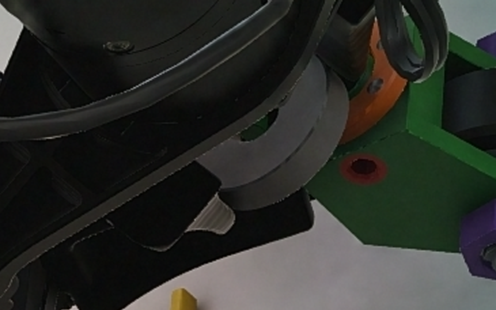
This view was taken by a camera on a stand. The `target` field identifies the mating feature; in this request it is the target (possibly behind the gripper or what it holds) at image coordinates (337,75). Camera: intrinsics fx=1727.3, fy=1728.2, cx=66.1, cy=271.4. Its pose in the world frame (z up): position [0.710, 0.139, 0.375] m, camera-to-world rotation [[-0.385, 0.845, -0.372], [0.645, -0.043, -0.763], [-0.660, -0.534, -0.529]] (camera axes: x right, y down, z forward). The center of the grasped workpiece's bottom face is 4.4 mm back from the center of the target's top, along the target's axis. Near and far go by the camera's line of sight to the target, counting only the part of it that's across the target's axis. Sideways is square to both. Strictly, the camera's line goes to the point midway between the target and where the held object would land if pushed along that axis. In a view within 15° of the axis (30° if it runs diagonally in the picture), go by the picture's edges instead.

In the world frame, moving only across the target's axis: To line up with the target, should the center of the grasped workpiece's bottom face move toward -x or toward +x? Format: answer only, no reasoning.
-x
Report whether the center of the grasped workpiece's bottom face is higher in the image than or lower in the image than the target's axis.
Lower
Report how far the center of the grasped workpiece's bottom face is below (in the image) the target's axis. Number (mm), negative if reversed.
23.8
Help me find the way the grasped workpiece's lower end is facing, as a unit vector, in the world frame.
[-0.02, -0.05, -1.00]
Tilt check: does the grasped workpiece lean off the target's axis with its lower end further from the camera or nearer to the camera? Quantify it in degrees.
3° further
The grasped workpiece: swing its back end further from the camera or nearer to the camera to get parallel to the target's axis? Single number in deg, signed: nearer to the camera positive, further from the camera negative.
-3
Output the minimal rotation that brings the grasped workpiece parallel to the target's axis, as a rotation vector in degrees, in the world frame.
[3, -1, 0]
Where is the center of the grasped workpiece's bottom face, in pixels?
(276, 138)
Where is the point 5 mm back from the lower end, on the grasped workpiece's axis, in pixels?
(266, 128)
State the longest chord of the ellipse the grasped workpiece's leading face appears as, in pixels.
174
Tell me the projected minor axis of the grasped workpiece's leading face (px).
104
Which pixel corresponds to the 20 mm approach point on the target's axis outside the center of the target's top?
(294, 31)
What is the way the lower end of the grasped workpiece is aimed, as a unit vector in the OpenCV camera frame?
[0.64, 0.52, 0.57]
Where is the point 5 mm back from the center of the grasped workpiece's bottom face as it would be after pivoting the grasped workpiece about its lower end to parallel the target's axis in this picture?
(265, 128)
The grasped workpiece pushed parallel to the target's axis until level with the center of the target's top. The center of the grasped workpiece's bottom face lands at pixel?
(286, 147)
